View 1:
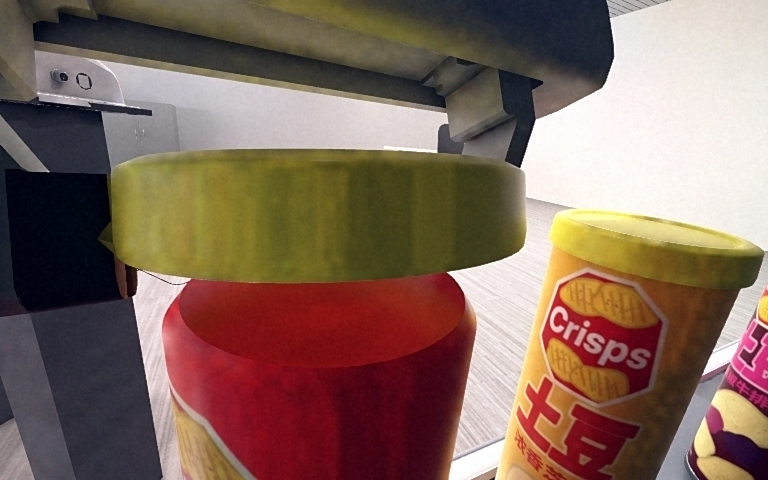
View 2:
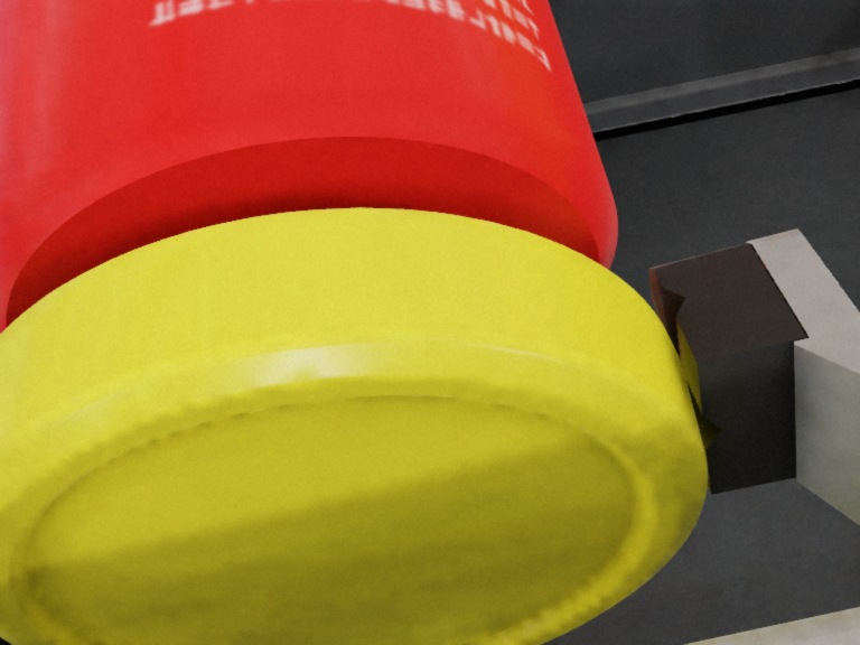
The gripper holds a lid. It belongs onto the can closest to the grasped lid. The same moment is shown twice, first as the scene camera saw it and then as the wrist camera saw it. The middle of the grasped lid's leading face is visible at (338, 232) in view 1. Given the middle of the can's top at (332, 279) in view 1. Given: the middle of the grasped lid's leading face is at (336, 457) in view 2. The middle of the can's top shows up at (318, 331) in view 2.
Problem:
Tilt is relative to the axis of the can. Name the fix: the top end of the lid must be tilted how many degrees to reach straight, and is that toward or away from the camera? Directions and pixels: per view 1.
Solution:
8 degrees toward the camera

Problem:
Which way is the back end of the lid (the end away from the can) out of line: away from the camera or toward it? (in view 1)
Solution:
Away from the camera

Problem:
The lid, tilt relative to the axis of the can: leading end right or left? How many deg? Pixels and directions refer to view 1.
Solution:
right, 3°

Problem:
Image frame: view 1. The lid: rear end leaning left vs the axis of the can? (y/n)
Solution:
yes

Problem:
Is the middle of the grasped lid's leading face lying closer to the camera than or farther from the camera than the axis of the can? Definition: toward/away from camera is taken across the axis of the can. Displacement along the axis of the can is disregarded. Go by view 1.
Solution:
closer

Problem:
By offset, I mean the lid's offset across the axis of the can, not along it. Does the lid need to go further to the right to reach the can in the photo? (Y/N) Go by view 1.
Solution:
N

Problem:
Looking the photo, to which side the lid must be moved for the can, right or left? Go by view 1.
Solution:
Left
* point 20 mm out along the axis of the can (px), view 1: (335, 194)
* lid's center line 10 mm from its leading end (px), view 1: (337, 184)
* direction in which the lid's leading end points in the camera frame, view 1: [0.00, 0.99, 0.16]
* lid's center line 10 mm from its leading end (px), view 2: (343, 545)
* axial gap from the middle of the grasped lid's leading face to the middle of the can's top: 13 mm
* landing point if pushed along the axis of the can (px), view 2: (322, 351)
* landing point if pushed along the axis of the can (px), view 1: (336, 287)

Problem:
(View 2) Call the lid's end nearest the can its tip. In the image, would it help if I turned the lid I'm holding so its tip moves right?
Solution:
No
